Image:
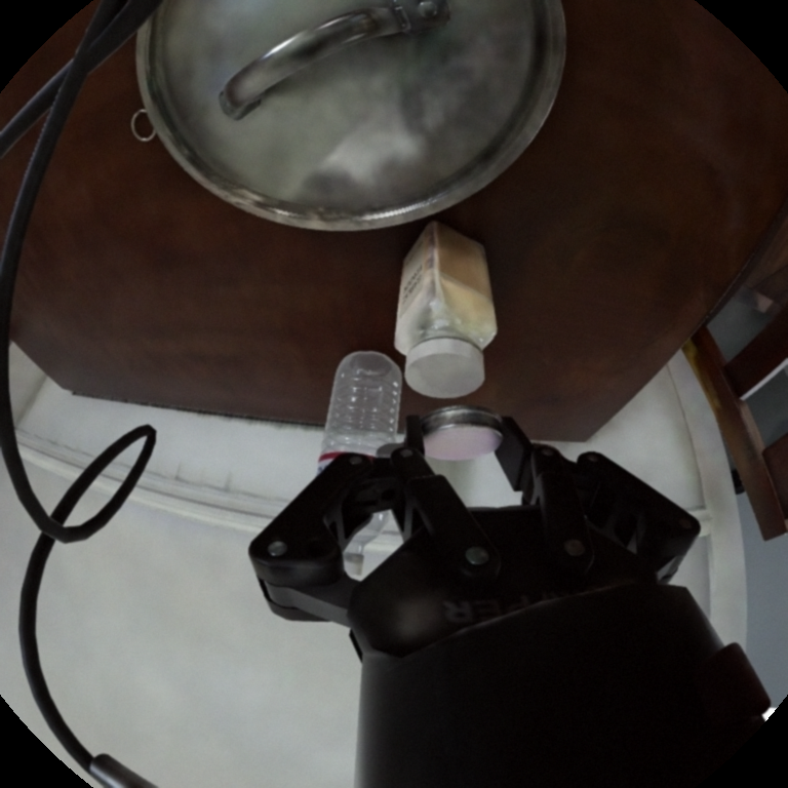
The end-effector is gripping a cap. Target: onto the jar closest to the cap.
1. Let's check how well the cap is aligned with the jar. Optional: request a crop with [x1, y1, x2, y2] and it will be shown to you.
[380, 330, 540, 490]
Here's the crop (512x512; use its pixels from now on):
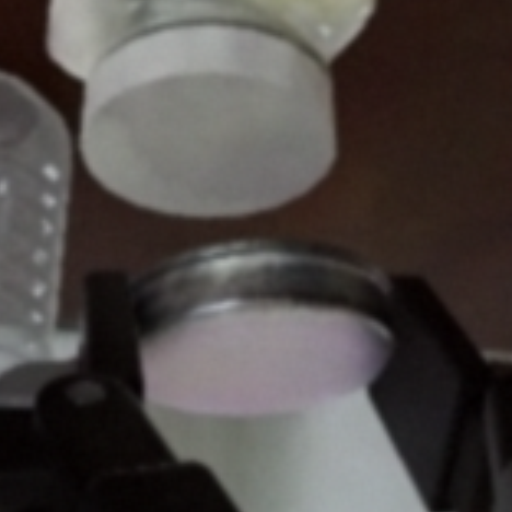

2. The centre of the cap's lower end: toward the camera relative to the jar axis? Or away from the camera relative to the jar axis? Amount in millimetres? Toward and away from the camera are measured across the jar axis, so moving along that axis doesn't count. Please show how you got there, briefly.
Leading end at [253, 306], jar at [208, 152]
Gap along the axis ≈ 16.3 mm
Pushed straight on, it lands at [252, 217]
Its miss has a component of 65.7 px away from the camera
Scale that way ≈ 3.4 px/mm
Offset = 65.7 / 3.4 = 19.3 mm
Answer: away, 19.3 mm

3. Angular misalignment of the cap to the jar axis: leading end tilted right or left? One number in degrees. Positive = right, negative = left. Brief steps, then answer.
Leading end at [253, 306]
10 mm back along its center line: [257, 364]
If it were straight, that would be at [254, 364]
The difference has a component of 3.4 px right
At about 6.47 px/mm, that's 3.4 / 6.47 = 0.5 mm
Its tail end leans asin(0.5 / 10) = 3° that way, so its leading end points left
Answer: -3

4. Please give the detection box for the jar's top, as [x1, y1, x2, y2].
[81, 73, 335, 217]

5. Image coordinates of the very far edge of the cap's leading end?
[251, 361]

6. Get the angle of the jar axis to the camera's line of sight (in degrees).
56°

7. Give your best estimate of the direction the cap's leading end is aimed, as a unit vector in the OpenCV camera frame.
[0.03, -0.85, 0.52]
